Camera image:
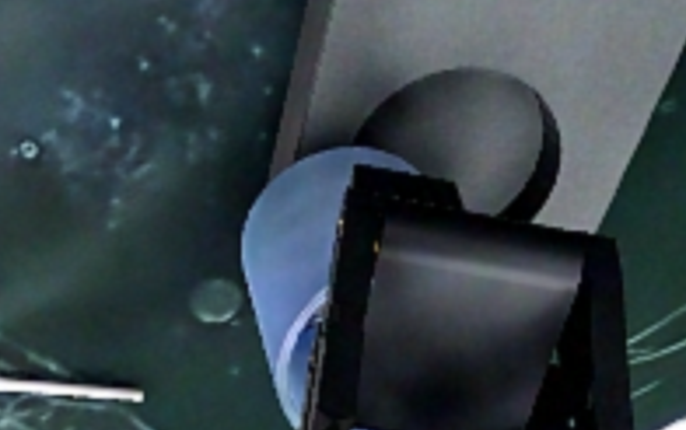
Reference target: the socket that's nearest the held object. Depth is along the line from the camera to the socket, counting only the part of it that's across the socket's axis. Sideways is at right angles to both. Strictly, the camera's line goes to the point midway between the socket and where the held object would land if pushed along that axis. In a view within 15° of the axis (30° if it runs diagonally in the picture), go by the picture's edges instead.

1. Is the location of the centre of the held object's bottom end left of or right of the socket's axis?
left
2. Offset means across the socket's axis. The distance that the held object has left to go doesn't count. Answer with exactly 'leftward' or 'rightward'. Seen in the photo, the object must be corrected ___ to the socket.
rightward
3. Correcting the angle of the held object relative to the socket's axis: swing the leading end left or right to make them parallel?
right
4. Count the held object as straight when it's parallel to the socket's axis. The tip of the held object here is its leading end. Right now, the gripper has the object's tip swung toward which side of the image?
Left
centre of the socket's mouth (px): (452, 173)
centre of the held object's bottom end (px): (341, 241)
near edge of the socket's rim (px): (417, 79)
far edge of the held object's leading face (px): (377, 312)
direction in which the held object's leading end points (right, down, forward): [-0.21, -0.49, 0.85]
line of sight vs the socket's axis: 33.2°
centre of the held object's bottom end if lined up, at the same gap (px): (456, 180)
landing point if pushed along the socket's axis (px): (339, 233)
